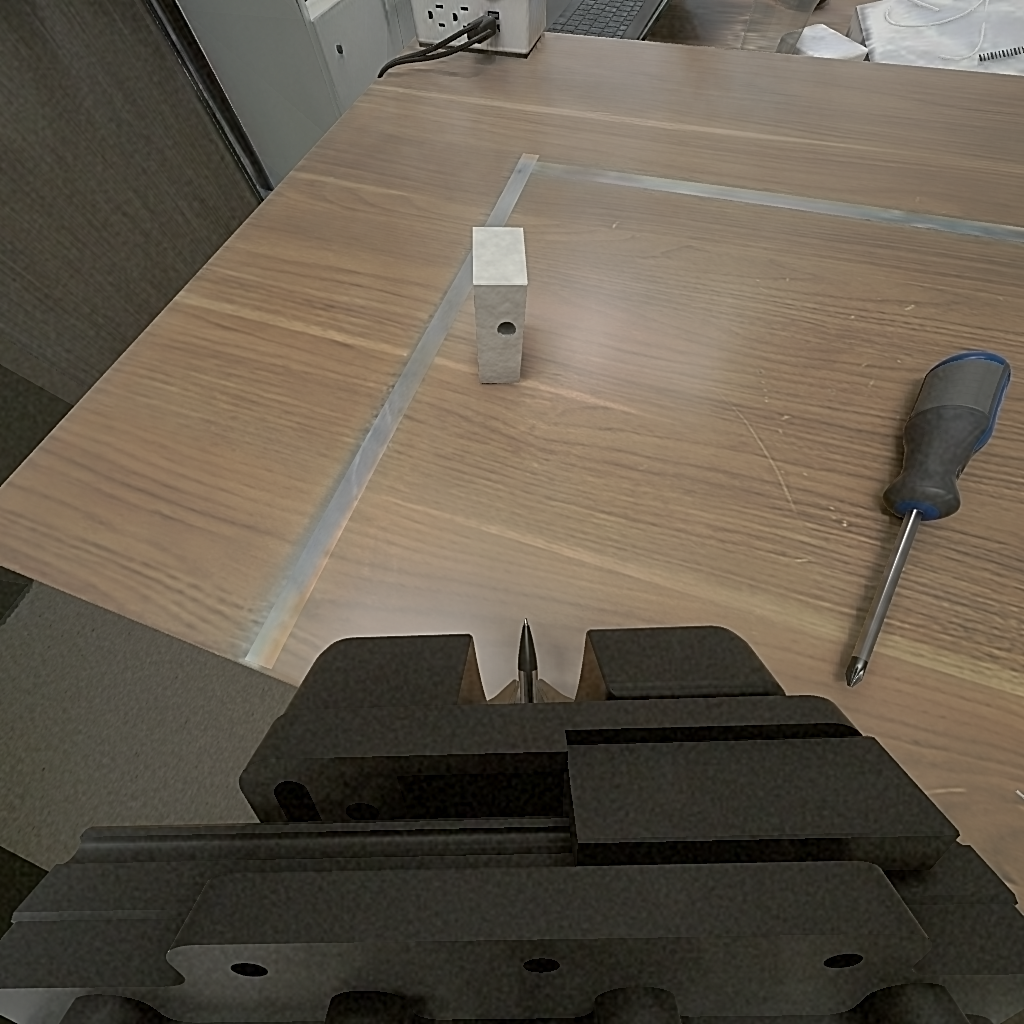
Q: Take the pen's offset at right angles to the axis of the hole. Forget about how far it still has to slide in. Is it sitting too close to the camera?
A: Yes
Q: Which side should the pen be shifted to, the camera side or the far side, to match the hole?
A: The far side, 2.6 mm.
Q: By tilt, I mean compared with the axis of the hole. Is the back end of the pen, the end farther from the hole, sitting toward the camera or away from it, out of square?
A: Away from it
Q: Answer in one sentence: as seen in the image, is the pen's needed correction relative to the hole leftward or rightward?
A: Its needed correction is leftward.
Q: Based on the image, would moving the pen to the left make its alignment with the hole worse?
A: No
